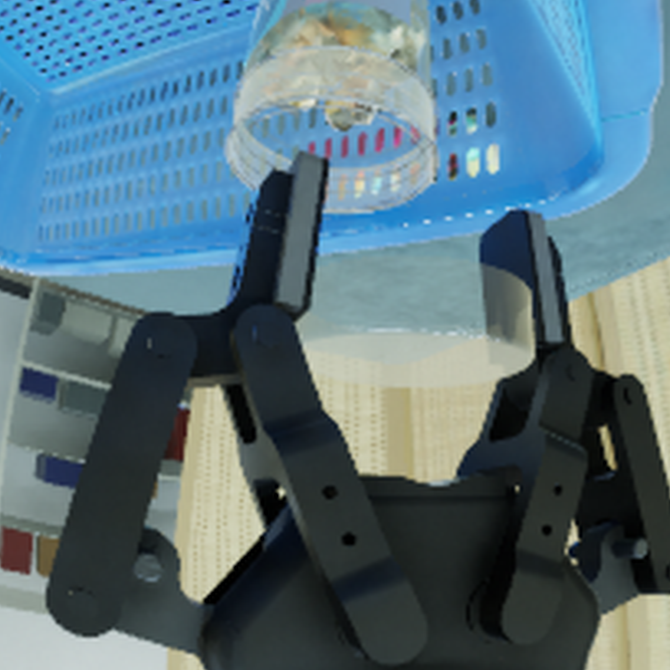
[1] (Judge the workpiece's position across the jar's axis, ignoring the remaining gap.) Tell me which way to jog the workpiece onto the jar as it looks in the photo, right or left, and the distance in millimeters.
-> Left, 20.1 millimeters
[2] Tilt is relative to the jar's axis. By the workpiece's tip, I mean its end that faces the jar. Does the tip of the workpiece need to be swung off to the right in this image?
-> No.
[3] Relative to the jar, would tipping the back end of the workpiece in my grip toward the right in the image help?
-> Yes
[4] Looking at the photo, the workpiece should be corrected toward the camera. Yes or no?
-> Yes
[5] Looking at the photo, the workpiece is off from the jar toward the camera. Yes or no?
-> No
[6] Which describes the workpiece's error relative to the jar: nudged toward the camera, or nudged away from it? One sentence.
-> It's nudged away from the camera.
